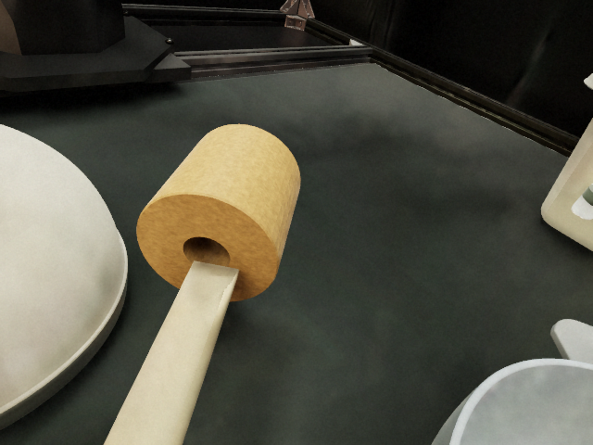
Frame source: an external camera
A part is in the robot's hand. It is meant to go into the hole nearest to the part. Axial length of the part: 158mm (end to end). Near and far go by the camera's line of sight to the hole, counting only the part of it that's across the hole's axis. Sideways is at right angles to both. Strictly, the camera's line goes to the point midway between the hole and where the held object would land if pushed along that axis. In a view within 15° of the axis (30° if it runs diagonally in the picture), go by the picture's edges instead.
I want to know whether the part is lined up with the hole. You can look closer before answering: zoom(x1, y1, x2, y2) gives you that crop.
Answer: zoom(40, 165, 320, 445)
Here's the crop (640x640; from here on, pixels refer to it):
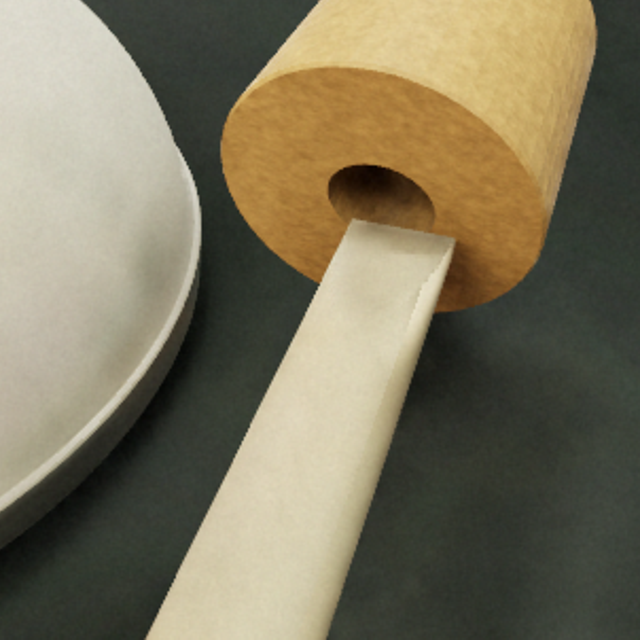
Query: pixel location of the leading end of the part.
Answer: (403, 235)
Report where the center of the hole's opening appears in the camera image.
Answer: (381, 204)
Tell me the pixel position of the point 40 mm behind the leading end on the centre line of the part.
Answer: (296, 495)
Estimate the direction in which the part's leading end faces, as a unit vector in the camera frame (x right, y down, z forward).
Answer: [0.03, -0.43, 0.90]
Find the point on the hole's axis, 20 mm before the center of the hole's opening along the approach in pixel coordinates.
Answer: (317, 329)
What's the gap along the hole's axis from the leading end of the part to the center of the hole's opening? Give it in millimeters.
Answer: 1 mm
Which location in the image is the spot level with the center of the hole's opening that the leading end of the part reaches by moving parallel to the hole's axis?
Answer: (406, 229)
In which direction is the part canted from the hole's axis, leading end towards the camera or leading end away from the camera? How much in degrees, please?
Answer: Away, 14°
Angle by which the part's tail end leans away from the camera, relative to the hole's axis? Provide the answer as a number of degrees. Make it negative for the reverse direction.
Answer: -14
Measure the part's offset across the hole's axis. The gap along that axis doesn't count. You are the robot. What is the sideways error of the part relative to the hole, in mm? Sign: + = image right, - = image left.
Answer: +4 mm
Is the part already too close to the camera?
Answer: No
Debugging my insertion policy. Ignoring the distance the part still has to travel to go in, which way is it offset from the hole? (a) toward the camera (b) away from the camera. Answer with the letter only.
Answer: b
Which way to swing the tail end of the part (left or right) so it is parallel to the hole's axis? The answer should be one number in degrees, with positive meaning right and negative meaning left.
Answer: -1
